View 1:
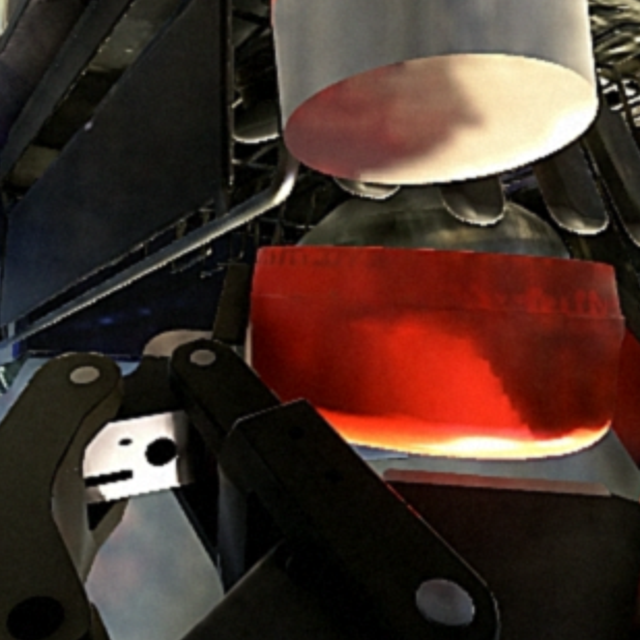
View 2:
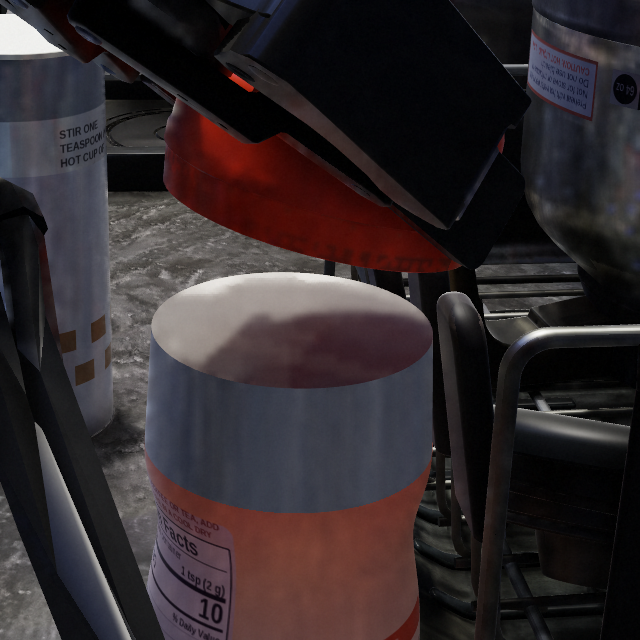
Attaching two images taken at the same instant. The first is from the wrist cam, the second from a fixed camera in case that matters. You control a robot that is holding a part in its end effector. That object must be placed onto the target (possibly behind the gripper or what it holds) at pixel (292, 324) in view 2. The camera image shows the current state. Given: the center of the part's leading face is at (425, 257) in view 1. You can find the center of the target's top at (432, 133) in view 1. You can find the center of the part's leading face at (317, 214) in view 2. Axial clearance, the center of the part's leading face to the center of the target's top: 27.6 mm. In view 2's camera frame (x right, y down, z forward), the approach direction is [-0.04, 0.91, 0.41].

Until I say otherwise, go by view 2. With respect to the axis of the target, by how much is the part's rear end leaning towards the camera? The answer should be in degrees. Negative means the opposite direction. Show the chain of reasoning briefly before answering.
Leading end at (317, 214)
10 mm back along its center line: (328, 173)
If it were straight, that would be at (319, 172)
The difference has a component of 1.2 px further from the camera
At about 1.37 px/mm, that's 1.2 / 1.37 = 0.9 mm
Its rear end leans asin(0.9 / 10) = 5° that way, so its leading end points nearer to the camera
=> -5
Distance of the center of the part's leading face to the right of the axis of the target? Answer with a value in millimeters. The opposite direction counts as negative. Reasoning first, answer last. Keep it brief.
Leading end at (317, 214), target at (292, 324)
Gap along the axis ≈ 27.6 mm
Pushed straight on, it lands at (313, 325)
Its miss has a component of 20.1 px to the right
Scale that way ≈ 4.24 px/mm
Offset = 20.1 / 4.24 = 4.7 mm
=> 4.7
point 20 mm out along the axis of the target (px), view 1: (441, 218)
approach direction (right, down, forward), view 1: [-0.01, -0.95, 0.32]
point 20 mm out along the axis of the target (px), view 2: (295, 245)
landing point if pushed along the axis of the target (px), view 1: (415, 139)
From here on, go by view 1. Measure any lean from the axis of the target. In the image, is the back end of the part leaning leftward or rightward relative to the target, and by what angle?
Leftward, 7°
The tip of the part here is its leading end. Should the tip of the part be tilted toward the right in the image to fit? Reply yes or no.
no
